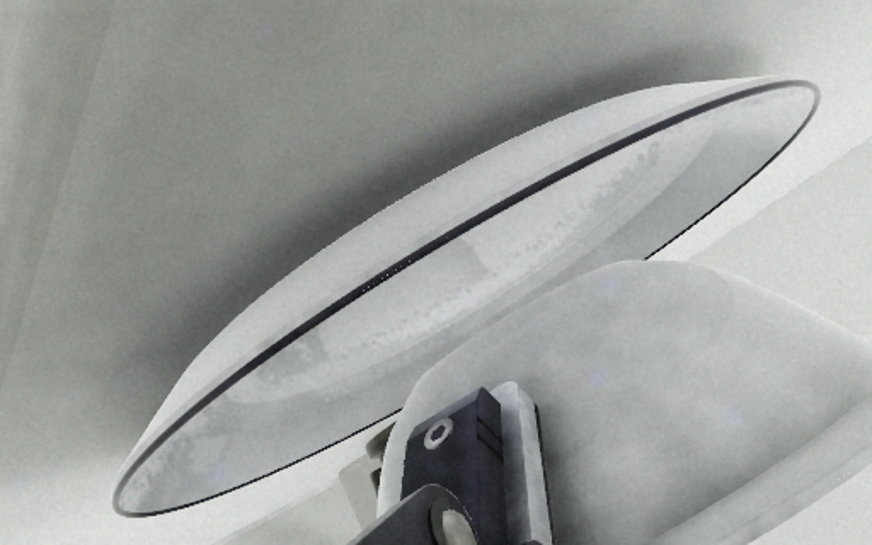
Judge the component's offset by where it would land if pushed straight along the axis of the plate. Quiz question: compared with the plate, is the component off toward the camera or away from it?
Toward it
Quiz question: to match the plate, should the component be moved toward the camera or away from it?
Away from it
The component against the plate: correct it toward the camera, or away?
away
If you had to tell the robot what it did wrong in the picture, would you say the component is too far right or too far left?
I'd say it's too far right.
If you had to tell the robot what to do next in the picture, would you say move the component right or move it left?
I'd say move it left.
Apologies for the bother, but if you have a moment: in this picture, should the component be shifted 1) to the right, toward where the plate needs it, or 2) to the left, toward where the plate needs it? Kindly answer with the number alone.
2
